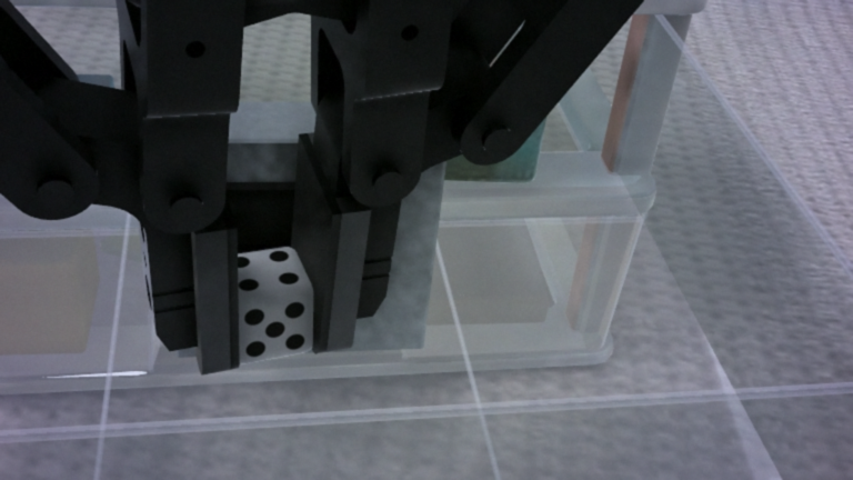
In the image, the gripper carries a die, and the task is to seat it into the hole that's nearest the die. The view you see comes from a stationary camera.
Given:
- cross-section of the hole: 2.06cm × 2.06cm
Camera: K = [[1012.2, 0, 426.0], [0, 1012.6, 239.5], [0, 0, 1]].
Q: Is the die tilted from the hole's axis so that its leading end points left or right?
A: left
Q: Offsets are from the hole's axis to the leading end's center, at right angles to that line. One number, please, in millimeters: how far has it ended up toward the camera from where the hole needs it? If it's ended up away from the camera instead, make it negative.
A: -5.9 mm
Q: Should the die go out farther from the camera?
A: No
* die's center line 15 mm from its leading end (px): [274, 327]
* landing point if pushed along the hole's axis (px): [255, 256]
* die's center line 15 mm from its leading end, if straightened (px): [257, 333]
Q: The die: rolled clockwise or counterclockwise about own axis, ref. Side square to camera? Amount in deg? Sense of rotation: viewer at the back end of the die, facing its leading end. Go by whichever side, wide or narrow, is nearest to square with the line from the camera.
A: clockwise, 15.2 degrees
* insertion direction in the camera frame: [-0.15, -0.61, 0.78]
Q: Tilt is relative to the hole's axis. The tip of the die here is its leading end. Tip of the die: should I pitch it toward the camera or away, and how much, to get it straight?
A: Toward, 4.4°
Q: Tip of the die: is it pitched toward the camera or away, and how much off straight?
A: Away, 4.4°
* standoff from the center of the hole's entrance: 7.6 mm
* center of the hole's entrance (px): [253, 232]
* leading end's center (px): [255, 280]
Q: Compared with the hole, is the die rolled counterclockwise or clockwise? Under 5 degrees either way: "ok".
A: ok
